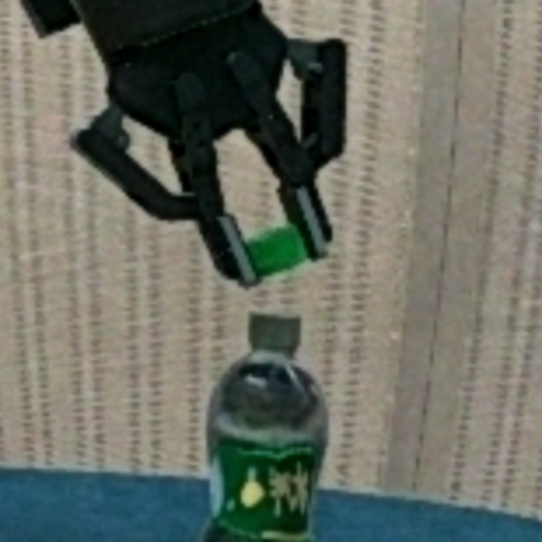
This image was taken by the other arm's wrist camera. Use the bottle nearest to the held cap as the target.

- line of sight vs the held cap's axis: 81°
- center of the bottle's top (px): (275, 313)
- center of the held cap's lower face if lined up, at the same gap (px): (278, 267)
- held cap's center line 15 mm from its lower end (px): (267, 239)
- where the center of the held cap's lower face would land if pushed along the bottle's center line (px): (276, 313)
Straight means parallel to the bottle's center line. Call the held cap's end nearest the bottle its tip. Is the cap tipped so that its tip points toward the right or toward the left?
Its tip points toward the right.
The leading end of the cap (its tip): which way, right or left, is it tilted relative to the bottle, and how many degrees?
Right, 26°
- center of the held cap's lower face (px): (279, 267)
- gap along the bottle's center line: 23.0 mm
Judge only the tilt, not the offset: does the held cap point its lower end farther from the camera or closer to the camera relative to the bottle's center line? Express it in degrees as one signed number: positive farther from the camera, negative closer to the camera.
6
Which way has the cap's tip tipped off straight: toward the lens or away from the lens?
Away from the lens, by 6°.
